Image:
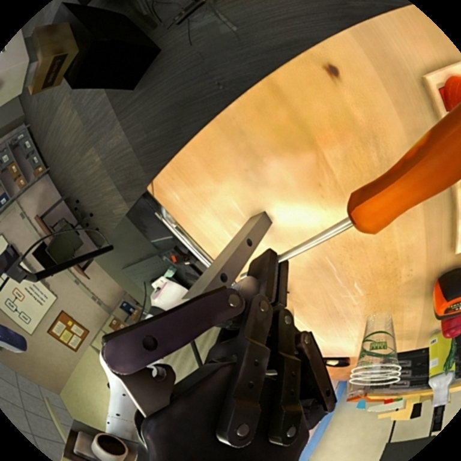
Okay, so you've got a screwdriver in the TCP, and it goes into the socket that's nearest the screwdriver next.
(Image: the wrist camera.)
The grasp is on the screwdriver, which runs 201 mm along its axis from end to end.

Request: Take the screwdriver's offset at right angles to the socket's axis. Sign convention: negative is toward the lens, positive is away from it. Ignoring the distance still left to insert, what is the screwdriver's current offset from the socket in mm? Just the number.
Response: -1.7

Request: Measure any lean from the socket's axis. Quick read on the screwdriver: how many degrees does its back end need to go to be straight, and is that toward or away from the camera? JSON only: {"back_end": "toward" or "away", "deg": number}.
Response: {"back_end": "away", "deg": 7}

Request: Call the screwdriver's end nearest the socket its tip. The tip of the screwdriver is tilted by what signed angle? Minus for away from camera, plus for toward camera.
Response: -7°

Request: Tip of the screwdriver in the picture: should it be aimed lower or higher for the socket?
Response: higher

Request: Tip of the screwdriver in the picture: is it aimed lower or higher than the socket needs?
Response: lower

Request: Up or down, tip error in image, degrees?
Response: Down 11°

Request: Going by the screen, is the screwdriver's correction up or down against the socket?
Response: The correction is up on the screen.

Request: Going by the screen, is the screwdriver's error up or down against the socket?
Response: The error is down on the screen.

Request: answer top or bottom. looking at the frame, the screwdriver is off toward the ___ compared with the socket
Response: bottom
